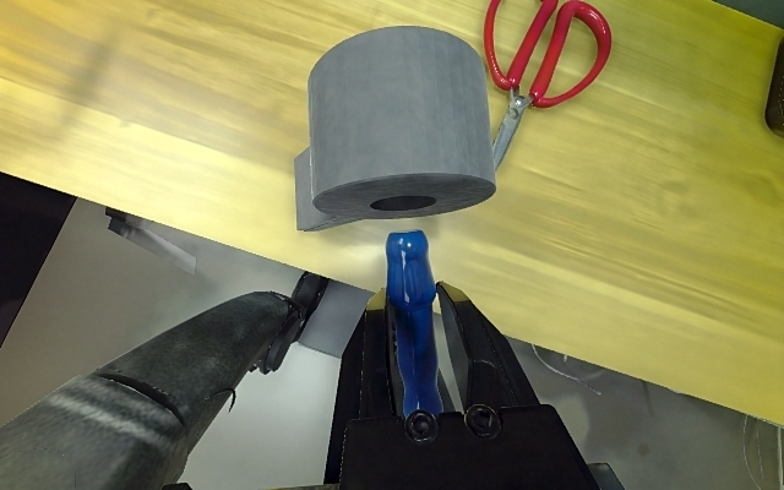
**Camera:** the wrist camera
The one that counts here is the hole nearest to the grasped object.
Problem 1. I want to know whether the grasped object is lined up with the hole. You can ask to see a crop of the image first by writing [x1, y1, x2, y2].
[330, 120, 600, 390]
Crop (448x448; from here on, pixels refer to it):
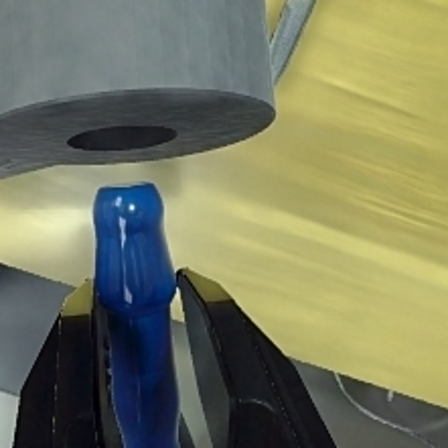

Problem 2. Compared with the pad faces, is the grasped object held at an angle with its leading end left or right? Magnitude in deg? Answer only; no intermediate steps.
1° left

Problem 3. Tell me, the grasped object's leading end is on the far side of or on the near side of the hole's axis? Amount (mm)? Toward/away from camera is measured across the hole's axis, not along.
Unclear from this view: probably between 2 mm to the near side and 8 mm to the far side. I'd look again from closer, or from another side.

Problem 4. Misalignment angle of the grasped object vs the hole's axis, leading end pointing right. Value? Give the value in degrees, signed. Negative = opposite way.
-1

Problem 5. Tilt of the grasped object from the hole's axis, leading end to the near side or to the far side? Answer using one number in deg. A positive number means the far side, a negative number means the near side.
-12

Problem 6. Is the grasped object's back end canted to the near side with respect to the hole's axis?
no

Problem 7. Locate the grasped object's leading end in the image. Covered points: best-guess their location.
[125, 184]

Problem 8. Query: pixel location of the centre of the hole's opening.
[122, 139]

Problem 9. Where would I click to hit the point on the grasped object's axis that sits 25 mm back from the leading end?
[134, 278]

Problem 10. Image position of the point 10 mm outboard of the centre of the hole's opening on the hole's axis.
[125, 179]

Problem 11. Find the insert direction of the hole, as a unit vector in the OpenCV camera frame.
[-0.07, -0.99, 0.08]

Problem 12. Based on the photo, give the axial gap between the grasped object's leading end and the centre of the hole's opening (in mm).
11

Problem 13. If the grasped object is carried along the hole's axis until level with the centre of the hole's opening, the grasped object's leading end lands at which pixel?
[122, 143]

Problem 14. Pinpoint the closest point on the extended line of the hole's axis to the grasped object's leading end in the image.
[125, 182]

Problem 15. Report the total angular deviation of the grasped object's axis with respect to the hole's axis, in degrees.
12
